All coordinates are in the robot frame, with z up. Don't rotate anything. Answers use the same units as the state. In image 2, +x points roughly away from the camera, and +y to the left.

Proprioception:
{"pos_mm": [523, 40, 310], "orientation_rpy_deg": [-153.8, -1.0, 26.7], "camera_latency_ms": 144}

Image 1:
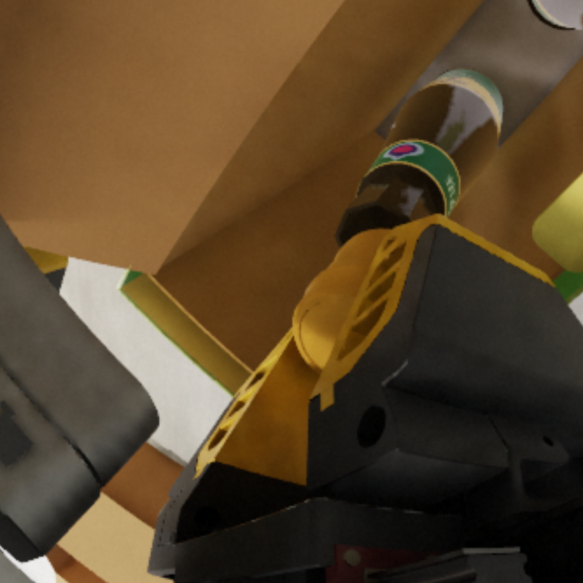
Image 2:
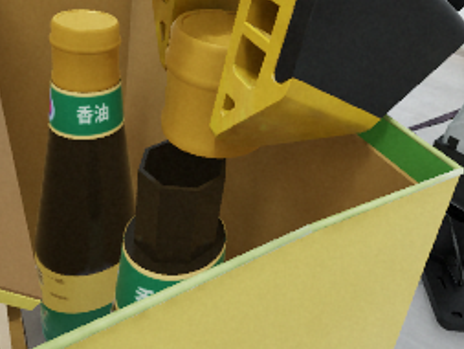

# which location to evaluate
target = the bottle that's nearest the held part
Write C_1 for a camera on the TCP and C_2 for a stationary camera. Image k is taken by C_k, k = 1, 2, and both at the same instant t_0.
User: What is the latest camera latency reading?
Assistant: 144 ms
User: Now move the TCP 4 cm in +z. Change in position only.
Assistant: [0, 0, 40]
